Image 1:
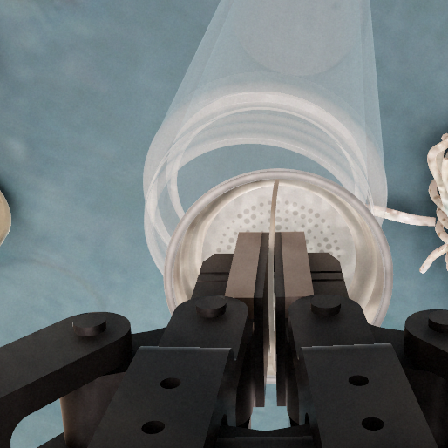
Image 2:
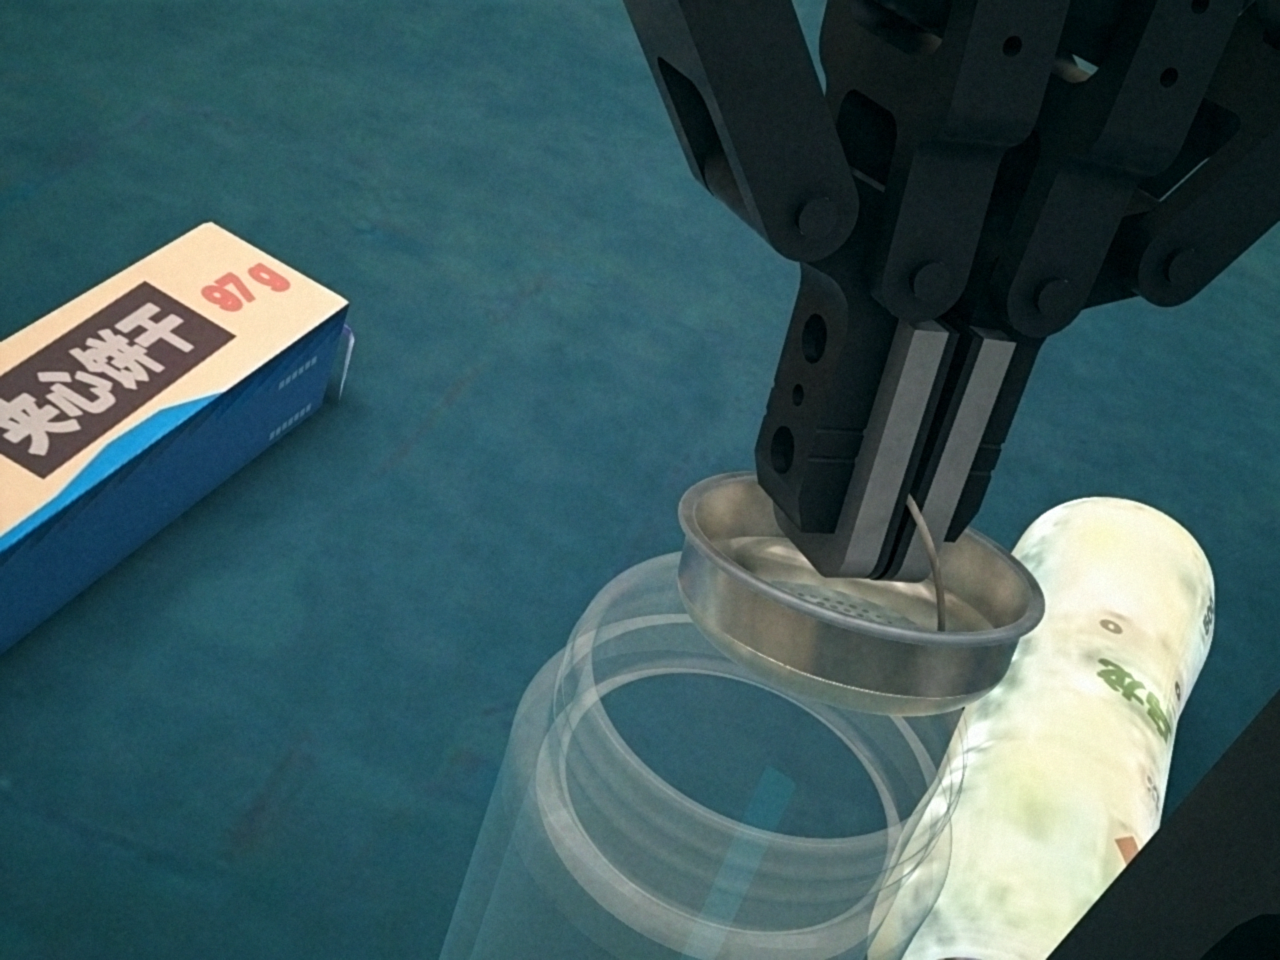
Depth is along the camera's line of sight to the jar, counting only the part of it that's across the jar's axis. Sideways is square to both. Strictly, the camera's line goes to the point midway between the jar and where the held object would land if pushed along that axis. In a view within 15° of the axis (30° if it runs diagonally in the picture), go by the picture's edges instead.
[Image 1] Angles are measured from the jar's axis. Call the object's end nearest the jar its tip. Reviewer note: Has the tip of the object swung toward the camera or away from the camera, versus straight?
The tip has swung 18° away from the camera.
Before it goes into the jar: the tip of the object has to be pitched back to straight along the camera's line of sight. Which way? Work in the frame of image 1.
Toward the lens
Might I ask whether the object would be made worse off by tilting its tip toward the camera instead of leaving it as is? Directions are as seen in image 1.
No
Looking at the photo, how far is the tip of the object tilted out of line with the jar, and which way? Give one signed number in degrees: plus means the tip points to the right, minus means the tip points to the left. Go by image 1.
-2°
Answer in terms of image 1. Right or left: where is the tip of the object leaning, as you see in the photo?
left
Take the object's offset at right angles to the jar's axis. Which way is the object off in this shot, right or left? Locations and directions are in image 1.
It's off to the right.
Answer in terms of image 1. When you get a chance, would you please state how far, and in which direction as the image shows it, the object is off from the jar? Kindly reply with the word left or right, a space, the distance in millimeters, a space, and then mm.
right 6.1 mm
